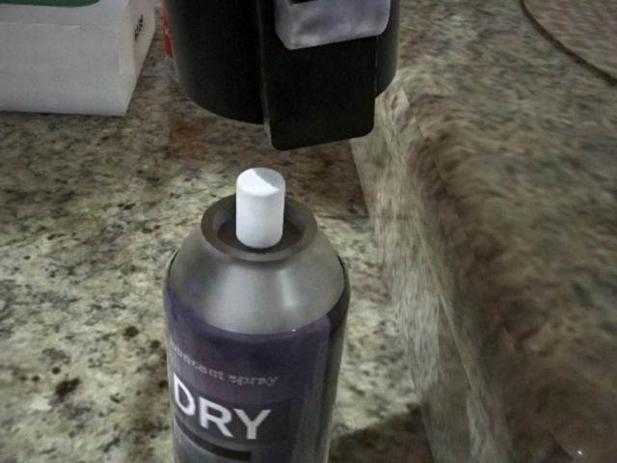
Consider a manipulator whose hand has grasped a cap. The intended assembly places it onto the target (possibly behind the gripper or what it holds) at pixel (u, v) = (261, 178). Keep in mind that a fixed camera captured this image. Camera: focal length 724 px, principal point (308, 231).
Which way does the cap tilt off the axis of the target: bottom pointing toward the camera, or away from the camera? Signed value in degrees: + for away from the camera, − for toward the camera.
7
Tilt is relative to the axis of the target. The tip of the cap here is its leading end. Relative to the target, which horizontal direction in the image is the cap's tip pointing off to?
Right
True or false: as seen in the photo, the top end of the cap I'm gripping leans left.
True
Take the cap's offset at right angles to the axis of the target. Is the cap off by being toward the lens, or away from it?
Away from the lens, 8.6 mm.
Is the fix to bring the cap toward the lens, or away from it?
Toward the lens, 8.6 mm.
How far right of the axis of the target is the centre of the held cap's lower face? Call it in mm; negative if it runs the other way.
4.9
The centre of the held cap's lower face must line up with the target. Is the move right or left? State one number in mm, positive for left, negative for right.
4.9
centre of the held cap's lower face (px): (286, 61)
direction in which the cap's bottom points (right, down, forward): [0.03, 0.72, 0.69]
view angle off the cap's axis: 60 deg
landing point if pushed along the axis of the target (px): (281, 160)
